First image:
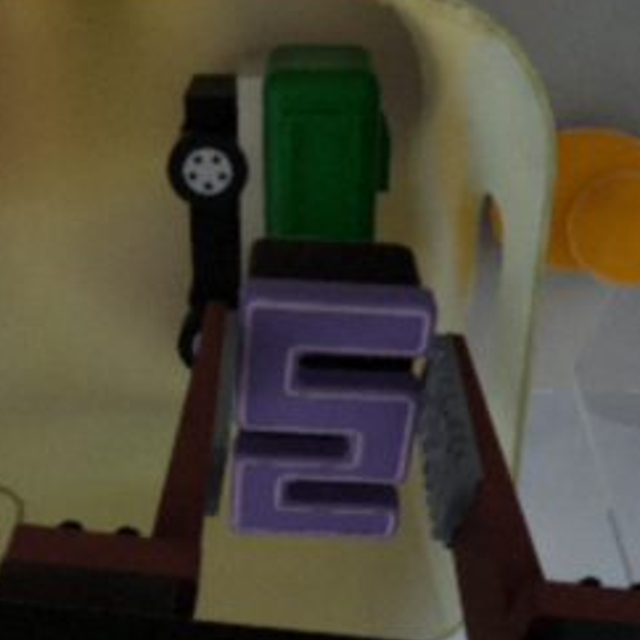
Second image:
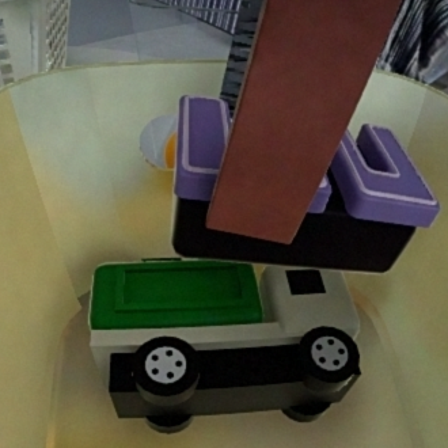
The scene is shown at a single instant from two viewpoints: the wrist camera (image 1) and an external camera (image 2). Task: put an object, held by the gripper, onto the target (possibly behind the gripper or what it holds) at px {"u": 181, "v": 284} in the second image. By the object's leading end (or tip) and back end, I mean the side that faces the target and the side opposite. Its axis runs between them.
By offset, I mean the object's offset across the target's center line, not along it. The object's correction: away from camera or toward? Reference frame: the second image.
Toward the camera.

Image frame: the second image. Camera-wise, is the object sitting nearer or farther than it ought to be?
farther

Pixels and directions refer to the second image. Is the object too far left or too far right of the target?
right

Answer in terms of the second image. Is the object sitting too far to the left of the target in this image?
No

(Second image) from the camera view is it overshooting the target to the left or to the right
to the right

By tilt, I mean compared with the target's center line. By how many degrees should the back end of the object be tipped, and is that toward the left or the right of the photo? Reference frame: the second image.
6°, toward the left.

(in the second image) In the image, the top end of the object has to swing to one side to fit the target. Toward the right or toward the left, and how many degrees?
Toward the left, 6°

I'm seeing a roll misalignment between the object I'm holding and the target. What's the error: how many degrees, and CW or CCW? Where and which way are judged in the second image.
4° CW

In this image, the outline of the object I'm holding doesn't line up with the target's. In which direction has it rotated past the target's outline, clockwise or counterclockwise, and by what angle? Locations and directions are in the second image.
Clockwise, 4°.

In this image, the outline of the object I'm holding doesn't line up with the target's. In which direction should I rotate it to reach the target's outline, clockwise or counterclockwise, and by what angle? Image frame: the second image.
Counterclockwise, 4°.

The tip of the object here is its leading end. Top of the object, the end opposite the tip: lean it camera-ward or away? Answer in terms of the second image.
Camera-ward

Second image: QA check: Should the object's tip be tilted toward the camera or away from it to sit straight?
The tip should be tilted 2° away from the camera.
